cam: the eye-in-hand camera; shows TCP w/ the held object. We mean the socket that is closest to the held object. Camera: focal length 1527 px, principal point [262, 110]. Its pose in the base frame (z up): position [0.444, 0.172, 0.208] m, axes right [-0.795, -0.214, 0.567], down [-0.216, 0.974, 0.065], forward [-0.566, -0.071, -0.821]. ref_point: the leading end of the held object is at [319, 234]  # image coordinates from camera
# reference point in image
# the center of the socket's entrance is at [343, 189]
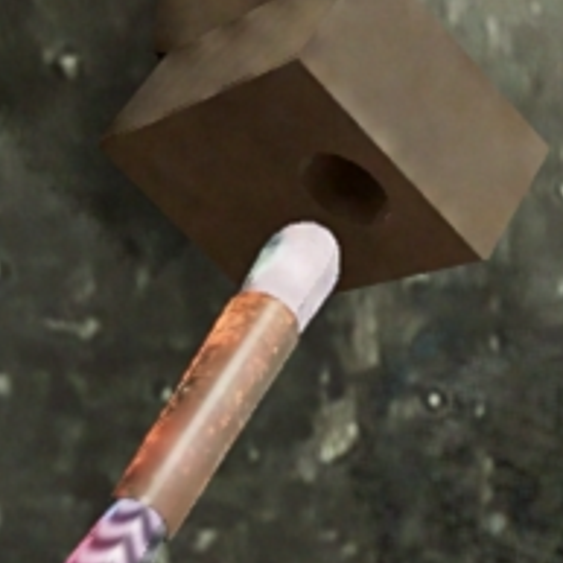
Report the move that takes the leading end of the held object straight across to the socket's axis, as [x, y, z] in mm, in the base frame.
[-1.2, 1.9, -3.6]
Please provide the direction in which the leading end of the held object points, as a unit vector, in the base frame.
[-0.61, -0.70, -0.37]
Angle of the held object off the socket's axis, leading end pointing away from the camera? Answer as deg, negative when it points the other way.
11
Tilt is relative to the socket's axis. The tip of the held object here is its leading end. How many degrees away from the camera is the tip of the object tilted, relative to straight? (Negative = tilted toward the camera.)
11°
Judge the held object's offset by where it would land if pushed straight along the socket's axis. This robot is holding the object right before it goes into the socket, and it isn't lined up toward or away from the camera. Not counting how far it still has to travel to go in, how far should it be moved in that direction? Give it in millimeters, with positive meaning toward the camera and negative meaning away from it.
-4.2 mm
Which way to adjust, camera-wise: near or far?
Far.
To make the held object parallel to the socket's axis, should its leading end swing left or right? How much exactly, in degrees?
1 deg right
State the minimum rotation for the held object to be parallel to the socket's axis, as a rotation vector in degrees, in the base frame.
[-8, 4, 5]
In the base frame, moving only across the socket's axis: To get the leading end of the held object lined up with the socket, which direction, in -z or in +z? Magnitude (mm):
3.6 mm -z
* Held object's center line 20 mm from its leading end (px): [250, 343]
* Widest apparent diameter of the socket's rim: 103 px
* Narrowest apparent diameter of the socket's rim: 56 px
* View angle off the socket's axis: 57 deg
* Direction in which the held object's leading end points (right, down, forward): [0.42, -0.58, 0.70]
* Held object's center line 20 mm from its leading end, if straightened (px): [239, 356]
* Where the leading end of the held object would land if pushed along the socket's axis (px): [356, 176]
